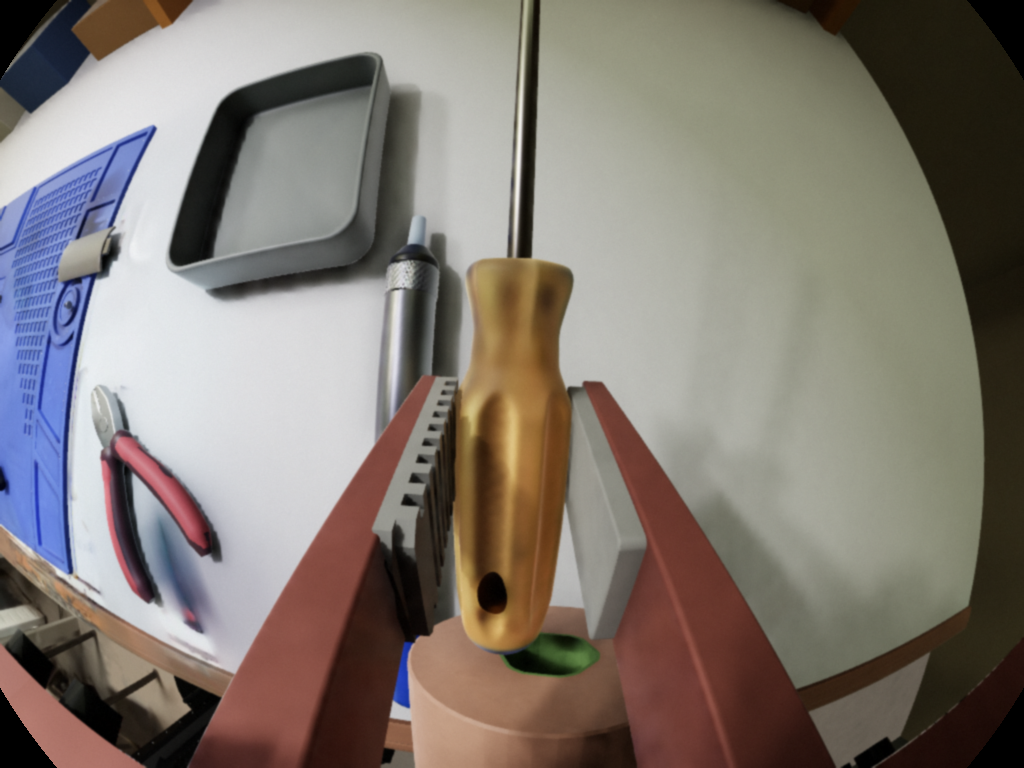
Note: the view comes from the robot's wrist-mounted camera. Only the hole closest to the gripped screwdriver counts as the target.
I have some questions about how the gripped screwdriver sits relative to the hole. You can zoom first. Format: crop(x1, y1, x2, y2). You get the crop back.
crop(330, 228, 870, 768)
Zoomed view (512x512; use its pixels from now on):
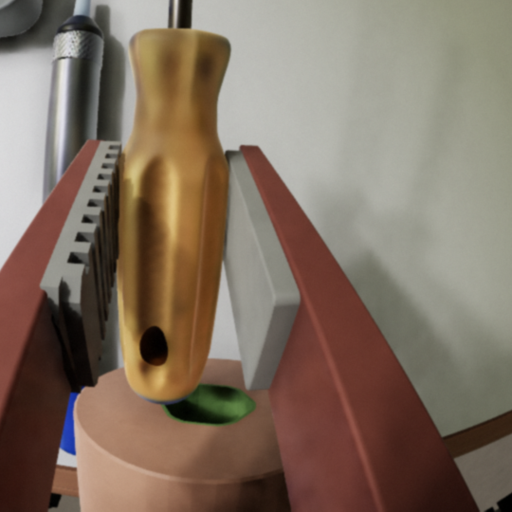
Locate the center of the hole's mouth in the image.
(207, 402)
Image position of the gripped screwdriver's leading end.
(162, 389)
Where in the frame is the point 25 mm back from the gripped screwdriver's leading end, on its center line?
(167, 301)
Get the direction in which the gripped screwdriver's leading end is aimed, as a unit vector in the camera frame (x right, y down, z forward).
[-0.05, 0.99, 0.13]
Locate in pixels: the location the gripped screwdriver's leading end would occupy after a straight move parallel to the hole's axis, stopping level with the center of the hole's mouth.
(162, 407)
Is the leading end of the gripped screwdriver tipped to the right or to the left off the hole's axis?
Left
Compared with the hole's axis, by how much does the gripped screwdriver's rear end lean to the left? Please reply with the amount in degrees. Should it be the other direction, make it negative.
-2
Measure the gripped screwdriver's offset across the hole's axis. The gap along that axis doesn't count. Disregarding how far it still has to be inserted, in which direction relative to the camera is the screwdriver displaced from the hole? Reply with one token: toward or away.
toward
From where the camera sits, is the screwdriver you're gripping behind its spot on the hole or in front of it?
In front
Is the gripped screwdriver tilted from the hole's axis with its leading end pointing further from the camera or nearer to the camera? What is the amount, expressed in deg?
17 deg further
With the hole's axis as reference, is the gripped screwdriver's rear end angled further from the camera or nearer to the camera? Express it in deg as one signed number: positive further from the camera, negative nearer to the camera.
-17
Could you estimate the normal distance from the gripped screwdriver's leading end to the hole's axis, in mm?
11.3
